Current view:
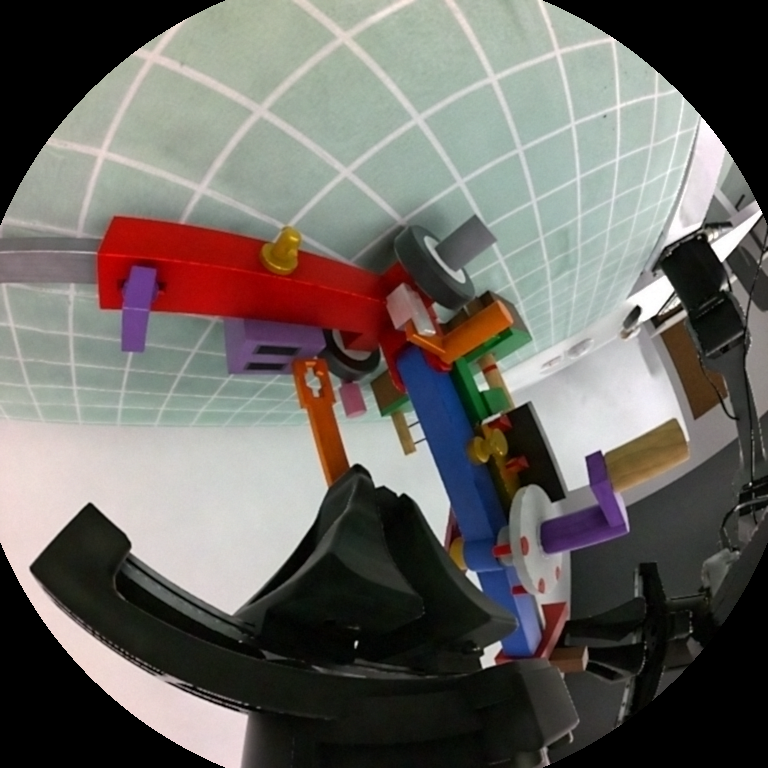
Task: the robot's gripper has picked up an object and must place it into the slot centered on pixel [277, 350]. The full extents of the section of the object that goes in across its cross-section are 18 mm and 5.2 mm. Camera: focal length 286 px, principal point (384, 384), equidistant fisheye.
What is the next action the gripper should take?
Roll the object 5° clockwise, as seen from its tail end. Move the object 13.8 mm left and 12.9 mm towards the camera. Then push it straight in.

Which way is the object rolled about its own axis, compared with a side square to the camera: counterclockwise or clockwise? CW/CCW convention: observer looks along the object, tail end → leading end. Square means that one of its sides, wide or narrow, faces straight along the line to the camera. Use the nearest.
clockwise
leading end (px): (308, 360)
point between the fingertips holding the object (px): (372, 494)
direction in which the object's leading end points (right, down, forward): [-0.31, -0.90, 0.31]
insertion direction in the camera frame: [-0.32, -0.90, 0.29]
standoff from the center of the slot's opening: 2.9 mm
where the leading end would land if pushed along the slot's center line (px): (306, 356)
